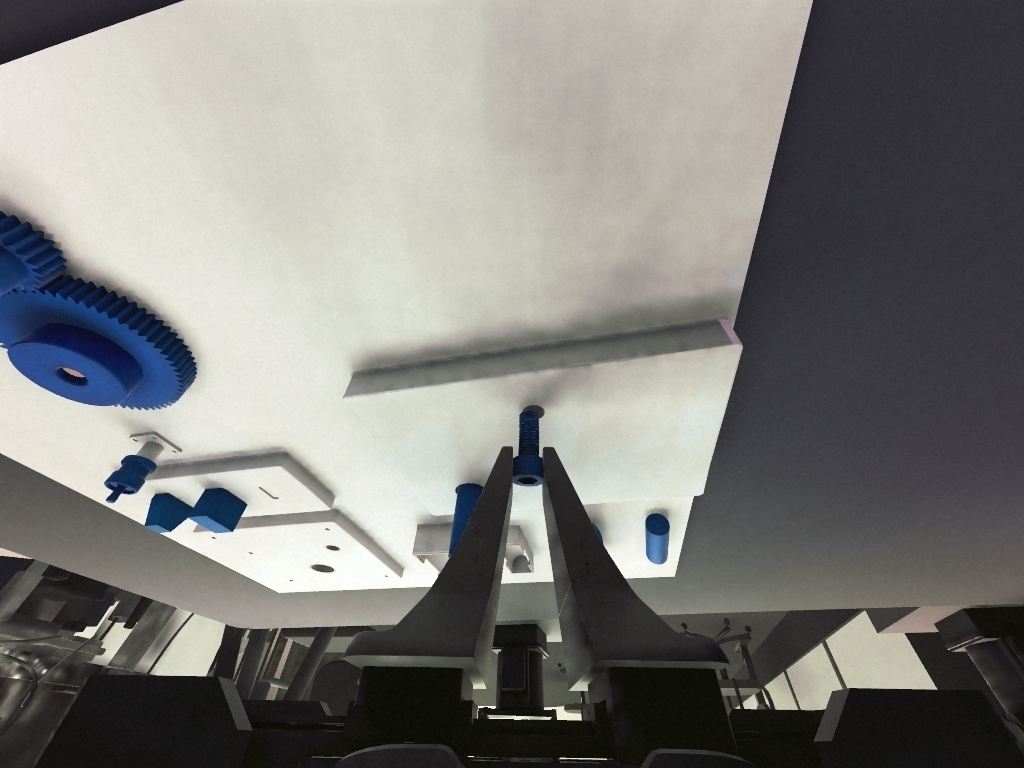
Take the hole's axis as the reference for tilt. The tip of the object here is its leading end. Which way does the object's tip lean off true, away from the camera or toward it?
Toward
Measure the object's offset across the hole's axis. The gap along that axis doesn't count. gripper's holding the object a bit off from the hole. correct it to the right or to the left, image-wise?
to the right
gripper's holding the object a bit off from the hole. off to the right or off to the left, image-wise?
to the left
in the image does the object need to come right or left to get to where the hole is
right
